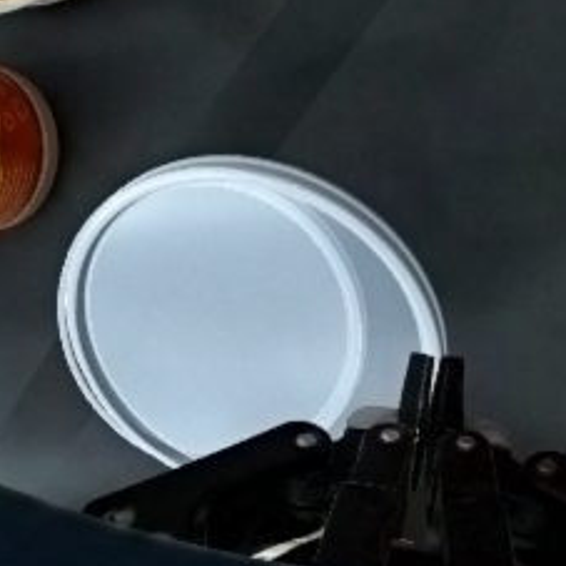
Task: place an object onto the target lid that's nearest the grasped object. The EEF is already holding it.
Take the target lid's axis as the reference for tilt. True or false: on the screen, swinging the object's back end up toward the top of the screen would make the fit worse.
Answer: False
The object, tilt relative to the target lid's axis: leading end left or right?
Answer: right
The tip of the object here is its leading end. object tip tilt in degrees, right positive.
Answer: 7
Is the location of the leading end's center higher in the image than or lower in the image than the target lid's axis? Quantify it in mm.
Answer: higher, 8 mm
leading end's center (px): [247, 344]
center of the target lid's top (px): [201, 330]
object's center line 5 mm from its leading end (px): [242, 353]
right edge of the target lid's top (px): [365, 336]
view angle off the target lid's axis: 23°
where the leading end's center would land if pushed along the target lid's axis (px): [267, 313]
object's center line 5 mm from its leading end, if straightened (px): [244, 349]
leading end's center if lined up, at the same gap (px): [171, 363]
